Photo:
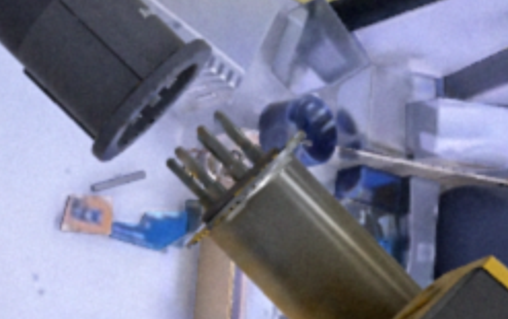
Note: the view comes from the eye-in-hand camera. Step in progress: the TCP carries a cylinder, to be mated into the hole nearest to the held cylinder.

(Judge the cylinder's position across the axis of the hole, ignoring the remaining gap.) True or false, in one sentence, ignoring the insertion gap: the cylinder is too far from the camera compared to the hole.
False, it is not too far from the camera.
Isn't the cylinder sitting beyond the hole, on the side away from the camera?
No
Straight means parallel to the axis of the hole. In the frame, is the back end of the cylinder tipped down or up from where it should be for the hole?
down
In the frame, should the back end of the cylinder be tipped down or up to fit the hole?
up
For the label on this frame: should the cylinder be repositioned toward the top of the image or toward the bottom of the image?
Bottom
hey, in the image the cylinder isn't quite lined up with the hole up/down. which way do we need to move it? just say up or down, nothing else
down
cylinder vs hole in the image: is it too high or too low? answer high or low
high
